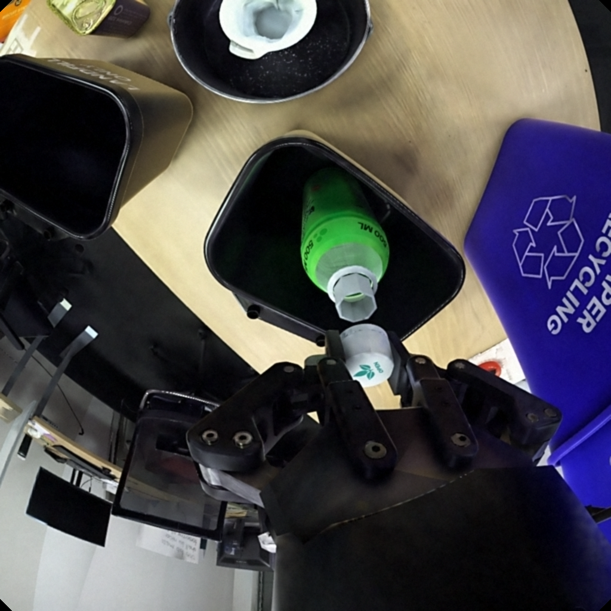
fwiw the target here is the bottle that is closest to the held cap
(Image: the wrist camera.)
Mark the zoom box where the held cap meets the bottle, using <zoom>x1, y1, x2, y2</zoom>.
<zoom>280, 260, 430, 410</zoom>
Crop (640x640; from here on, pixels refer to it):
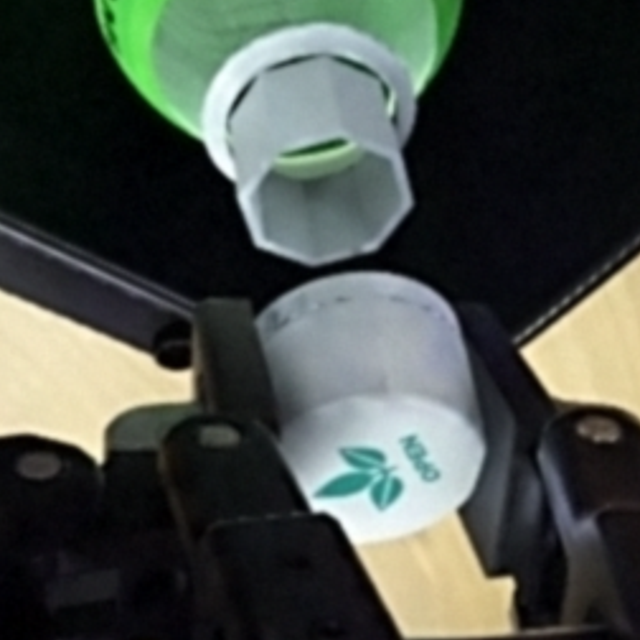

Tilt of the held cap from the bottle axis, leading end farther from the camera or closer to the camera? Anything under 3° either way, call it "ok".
ok

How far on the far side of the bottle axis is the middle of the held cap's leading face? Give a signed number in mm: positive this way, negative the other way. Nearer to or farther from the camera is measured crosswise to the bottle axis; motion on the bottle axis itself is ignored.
10.9

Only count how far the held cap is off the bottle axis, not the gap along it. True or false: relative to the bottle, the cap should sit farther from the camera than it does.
False

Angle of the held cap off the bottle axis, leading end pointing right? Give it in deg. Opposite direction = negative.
0
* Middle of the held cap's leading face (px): (349, 352)
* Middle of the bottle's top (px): (326, 200)
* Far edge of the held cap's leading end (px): (361, 423)
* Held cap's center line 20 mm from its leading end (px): (369, 472)
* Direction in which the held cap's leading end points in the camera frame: [0.01, -0.63, 0.77]
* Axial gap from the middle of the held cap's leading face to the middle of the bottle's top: 18.1 mm
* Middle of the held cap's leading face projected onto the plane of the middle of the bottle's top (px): (332, 258)
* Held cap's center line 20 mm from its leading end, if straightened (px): (370, 474)
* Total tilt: 1°
